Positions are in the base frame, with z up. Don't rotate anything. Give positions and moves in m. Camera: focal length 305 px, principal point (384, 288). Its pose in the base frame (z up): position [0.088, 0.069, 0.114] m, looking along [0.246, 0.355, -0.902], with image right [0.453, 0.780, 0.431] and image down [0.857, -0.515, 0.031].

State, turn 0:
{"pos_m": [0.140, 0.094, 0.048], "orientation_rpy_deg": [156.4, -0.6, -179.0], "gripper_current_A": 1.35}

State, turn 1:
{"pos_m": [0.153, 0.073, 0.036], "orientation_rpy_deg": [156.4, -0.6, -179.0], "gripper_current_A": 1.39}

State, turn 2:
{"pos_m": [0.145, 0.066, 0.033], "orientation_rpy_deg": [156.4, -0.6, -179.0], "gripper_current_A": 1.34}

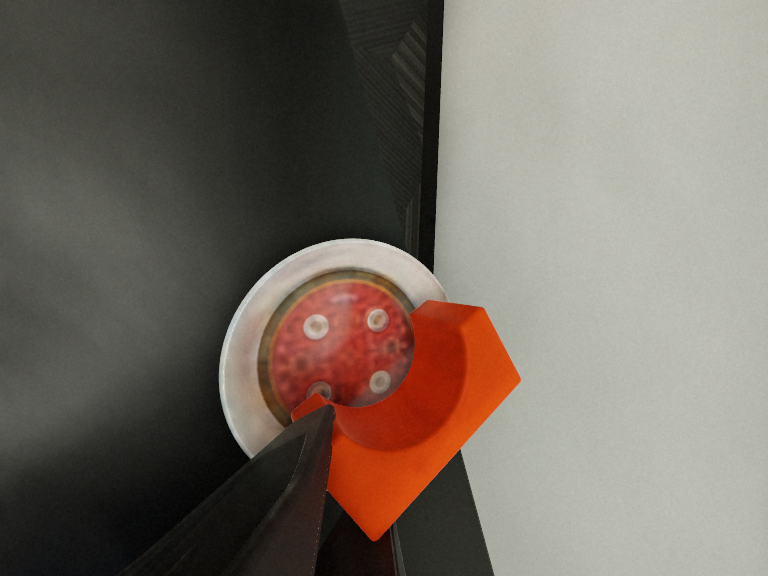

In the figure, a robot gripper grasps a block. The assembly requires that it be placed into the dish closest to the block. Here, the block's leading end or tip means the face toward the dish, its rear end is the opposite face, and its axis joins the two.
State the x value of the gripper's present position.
0.145
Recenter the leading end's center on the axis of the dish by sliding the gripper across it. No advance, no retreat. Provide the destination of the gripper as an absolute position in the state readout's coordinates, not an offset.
[0.135, 0.062, 0.033]
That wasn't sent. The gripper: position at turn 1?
[0.153, 0.073, 0.036]
